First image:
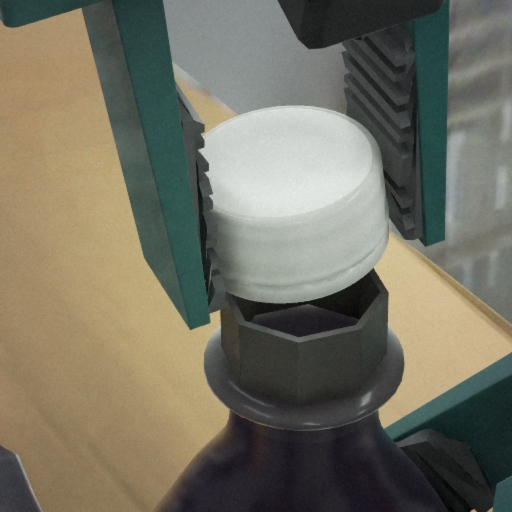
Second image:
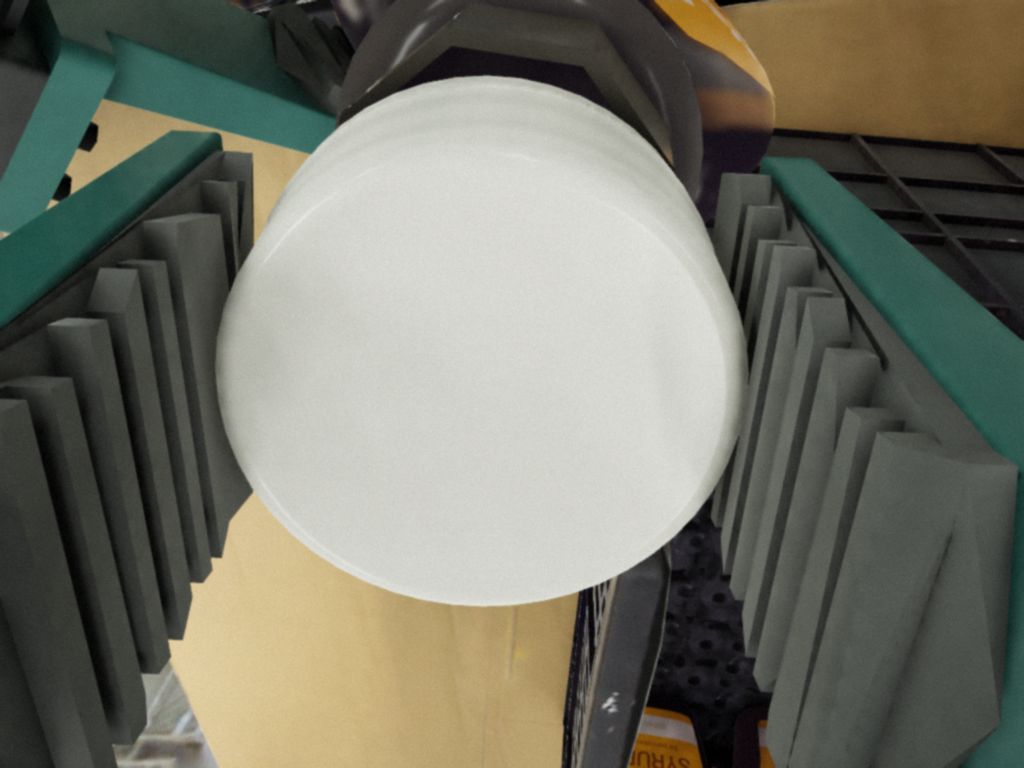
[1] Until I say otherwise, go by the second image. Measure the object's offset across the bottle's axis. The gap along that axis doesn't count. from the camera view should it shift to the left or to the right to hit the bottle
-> to the left

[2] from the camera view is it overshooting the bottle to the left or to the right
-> to the right

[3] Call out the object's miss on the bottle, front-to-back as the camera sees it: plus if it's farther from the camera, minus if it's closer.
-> +5.0 mm

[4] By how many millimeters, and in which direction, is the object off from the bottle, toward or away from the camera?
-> 5.0 mm away from the camera

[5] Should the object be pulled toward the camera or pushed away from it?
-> pulled

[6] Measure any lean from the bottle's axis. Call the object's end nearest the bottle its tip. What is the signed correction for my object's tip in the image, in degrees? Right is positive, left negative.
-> 6°

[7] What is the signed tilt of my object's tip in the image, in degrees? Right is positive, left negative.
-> -6°
